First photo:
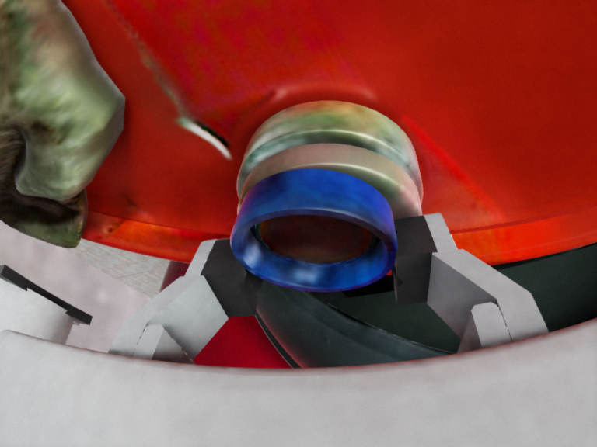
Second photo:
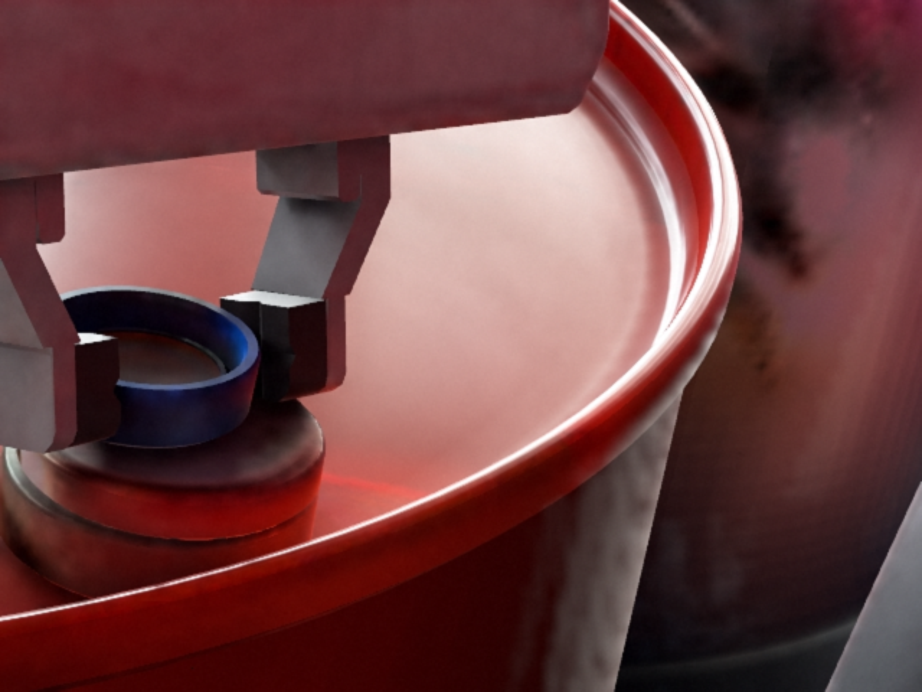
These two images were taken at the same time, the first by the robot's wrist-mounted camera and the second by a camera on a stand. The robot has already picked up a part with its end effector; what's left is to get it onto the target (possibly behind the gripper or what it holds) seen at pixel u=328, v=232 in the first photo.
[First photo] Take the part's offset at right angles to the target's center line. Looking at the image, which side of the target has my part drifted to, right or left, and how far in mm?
Left, 4 mm

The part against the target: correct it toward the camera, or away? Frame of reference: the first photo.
away

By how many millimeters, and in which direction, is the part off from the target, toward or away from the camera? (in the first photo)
8 mm toward the camera

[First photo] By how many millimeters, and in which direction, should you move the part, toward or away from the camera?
8 mm away from the camera
